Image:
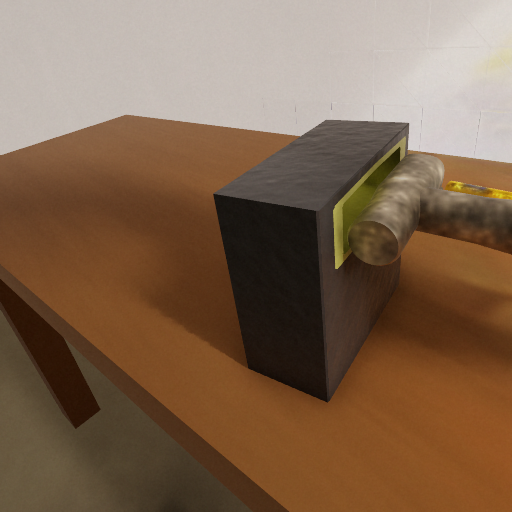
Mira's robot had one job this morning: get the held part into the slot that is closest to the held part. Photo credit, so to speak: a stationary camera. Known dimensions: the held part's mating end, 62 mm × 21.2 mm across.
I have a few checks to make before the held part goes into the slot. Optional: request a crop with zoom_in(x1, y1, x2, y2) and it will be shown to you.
zoom_in(252, 100, 512, 360)
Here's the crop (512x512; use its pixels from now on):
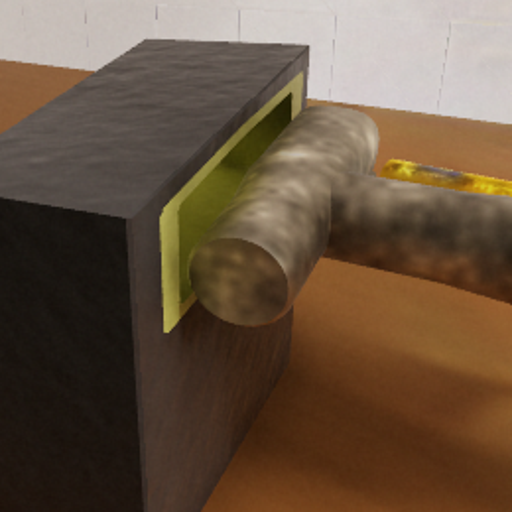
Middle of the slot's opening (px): (241, 188)
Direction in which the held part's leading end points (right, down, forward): [-0.84, -0.26, 0.48]
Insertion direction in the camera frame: [-0.82, -0.21, 0.53]
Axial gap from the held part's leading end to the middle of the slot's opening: 0.7 mm
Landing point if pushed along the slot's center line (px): (236, 195)
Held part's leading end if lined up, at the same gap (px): (244, 189)

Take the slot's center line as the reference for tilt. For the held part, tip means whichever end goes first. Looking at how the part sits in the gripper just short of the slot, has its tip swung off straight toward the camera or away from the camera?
Its tip has swung 3° toward the camera.

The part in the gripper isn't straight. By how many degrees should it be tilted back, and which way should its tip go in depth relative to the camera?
3°, tip away from the camera

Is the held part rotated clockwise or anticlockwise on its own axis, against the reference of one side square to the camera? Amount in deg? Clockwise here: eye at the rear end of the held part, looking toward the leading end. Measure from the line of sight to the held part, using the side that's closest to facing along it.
Anticlockwise, 29°

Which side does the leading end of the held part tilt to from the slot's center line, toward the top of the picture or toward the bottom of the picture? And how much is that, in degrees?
Up, 3°

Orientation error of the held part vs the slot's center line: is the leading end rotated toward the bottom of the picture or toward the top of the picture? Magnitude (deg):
Up, 3°
